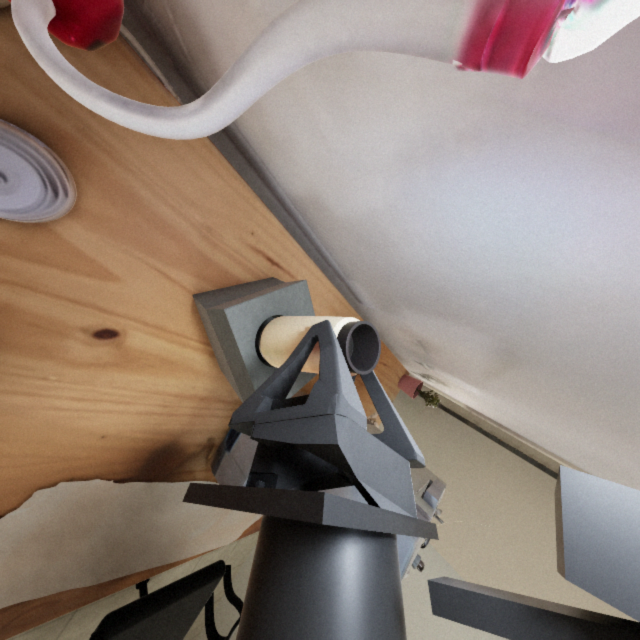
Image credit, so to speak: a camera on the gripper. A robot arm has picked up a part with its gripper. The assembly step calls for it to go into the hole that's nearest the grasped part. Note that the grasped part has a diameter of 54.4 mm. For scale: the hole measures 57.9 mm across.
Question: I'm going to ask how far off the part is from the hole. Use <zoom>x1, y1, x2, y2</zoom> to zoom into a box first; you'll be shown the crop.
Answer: <zoom>230, 220, 460, 450</zoom>
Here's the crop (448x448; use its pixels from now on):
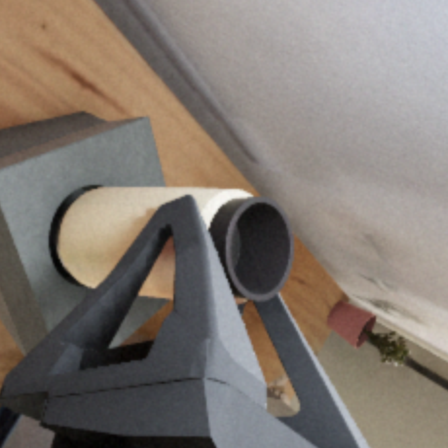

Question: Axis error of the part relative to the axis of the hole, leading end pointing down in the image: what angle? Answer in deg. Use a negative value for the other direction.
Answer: +2.3

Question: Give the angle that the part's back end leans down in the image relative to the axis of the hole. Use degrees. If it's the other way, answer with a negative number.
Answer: -2.3

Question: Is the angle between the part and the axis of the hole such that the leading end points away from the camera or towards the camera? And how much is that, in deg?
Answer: away, 11.2 deg

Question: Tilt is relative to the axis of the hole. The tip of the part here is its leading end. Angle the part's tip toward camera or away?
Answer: toward

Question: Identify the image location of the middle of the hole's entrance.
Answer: (93, 235)

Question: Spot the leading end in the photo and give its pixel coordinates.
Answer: (101, 237)

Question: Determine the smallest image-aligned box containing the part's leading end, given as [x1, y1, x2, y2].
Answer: [56, 190, 140, 285]

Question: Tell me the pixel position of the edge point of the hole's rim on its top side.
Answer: (102, 185)

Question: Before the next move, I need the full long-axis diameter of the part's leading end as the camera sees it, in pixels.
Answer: 95 px

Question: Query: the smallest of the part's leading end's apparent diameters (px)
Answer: 84 px

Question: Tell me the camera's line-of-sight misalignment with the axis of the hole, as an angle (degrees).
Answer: 38.4 deg

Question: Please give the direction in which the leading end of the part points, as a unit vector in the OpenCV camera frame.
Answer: [-0.62, 0.05, 0.78]

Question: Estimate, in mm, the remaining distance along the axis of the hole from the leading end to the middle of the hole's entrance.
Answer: 8.5 mm

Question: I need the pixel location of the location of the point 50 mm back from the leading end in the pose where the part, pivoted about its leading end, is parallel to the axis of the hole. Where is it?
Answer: (168, 247)

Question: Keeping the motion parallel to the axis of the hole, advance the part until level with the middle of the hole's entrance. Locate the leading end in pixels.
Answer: (91, 235)
